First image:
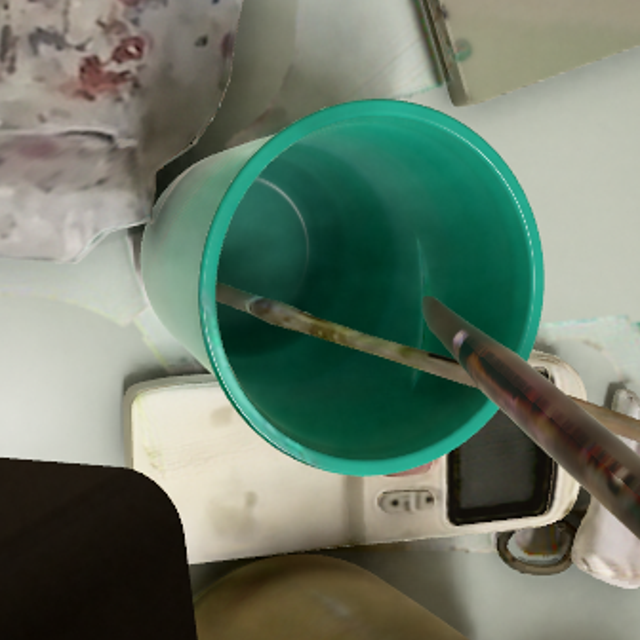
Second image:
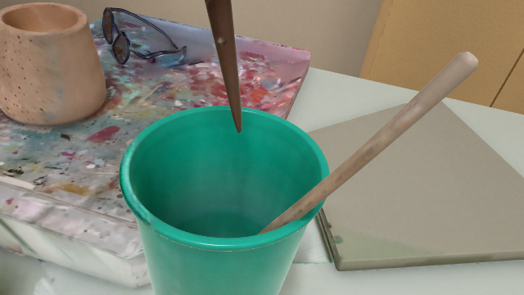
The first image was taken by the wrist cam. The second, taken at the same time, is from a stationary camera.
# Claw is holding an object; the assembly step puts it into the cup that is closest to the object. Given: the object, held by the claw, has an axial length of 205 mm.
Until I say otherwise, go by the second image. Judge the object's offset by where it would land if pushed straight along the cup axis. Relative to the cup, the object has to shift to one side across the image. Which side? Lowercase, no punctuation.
left
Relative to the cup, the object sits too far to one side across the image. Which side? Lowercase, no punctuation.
right
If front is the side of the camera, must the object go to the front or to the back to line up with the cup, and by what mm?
To the back, 3.1 mm.
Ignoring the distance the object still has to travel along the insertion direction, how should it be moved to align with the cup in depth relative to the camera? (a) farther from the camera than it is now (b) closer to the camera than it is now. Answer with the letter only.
a
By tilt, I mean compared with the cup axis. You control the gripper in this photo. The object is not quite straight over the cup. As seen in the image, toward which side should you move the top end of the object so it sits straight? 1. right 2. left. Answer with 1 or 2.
1
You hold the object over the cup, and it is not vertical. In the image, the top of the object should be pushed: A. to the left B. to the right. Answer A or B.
B
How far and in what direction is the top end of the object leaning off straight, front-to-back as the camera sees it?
2.4° toward the camera
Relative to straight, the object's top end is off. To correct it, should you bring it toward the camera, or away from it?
away
